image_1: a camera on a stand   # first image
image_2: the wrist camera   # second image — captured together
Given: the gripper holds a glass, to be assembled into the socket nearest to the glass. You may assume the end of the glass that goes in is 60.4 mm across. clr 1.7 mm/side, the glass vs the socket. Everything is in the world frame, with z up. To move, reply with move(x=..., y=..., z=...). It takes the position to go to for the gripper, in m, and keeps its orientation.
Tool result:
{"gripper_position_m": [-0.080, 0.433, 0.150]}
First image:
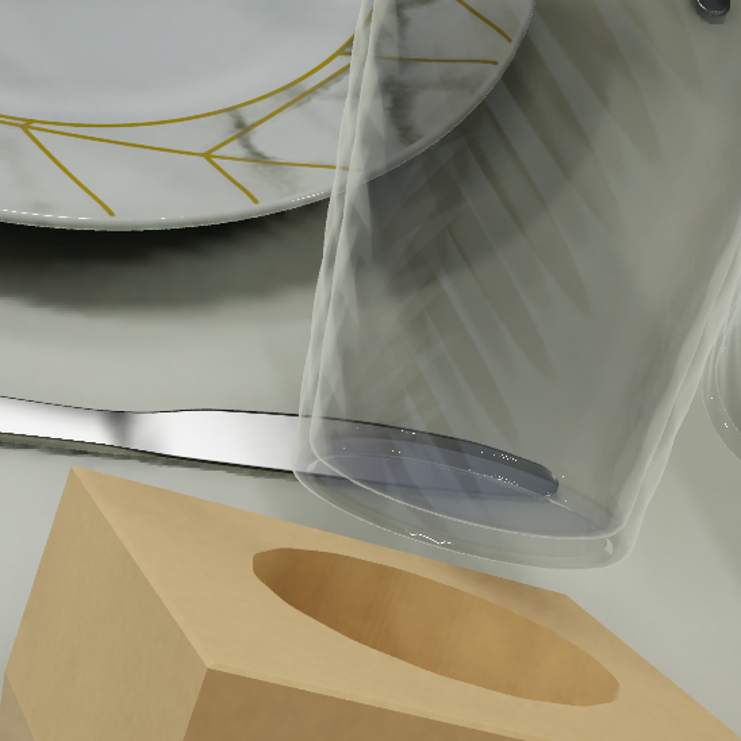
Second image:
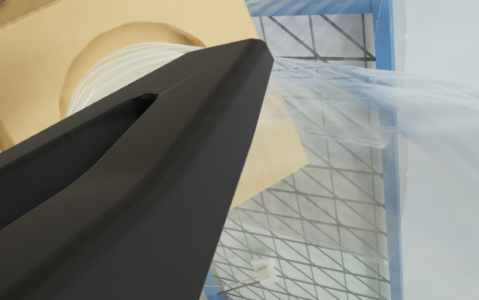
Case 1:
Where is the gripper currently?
[-0.080, 0.433, 0.150]
